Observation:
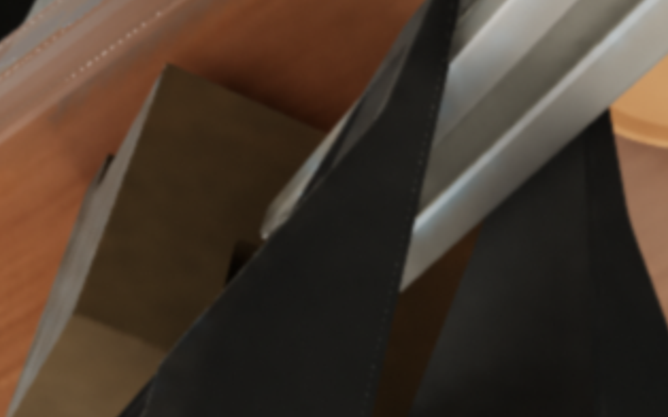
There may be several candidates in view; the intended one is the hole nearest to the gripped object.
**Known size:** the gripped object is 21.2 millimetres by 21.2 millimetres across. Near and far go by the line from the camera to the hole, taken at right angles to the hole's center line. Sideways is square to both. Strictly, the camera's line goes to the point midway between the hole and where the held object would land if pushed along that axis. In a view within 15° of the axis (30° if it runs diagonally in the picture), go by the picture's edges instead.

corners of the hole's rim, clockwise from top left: [236, 237], [340, 281], [324, 379], [212, 334]
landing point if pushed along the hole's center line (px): [287, 296]
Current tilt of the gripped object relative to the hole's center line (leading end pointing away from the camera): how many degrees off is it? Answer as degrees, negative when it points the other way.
6
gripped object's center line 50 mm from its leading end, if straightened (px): [440, 103]
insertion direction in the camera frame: [-0.44, 0.67, 0.60]
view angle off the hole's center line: 40°
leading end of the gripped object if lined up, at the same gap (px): [298, 282]
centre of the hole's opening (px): [279, 306]
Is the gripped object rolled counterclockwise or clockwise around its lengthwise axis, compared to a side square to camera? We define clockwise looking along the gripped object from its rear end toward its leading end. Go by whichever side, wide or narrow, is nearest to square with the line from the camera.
counterclockwise
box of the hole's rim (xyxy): [212, 237, 340, 379]
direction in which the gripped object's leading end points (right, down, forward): [-0.43, 0.58, 0.69]
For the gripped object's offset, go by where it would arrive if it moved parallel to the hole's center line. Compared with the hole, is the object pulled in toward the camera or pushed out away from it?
Pushed out
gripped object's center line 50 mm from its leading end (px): [439, 133]
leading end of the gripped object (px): [305, 272]
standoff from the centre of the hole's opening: 8.3 mm
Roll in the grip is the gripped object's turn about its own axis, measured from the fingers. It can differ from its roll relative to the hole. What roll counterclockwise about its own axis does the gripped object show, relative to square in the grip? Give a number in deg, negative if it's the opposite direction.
-3
